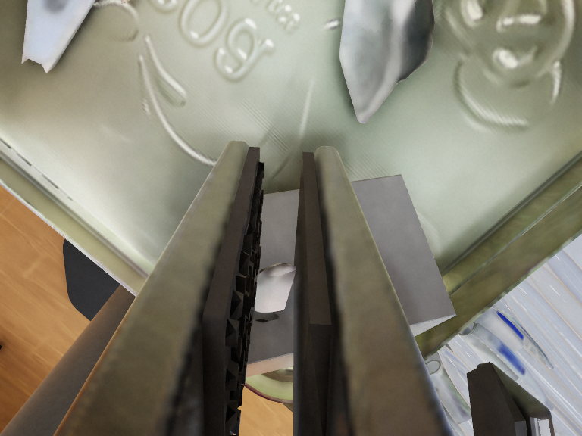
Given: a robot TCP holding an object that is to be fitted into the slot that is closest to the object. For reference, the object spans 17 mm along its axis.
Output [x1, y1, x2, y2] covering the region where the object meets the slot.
[150, 230, 340, 420]
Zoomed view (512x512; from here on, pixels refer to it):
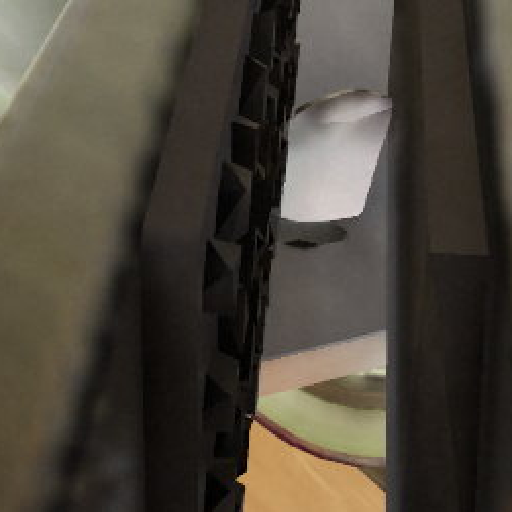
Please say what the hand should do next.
Tilt the object's rear end 13.5° down in the image, pivoting on its leading end. Shift the object 2.6 mm right and 6.2 mm up in the image. Then slide it straight in.
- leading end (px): [312, 216]
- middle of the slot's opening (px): [306, 232]
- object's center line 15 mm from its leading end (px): [344, 111]
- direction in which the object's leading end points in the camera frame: [-0.18, 0.62, 0.76]
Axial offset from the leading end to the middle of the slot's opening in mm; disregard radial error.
Can't tell exactly from nearly end-on: probably 28 to 42 mm. A side view would settle it.
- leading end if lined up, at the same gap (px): [346, 140]
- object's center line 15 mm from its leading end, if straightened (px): [338, 158]
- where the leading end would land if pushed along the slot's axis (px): [278, 293]
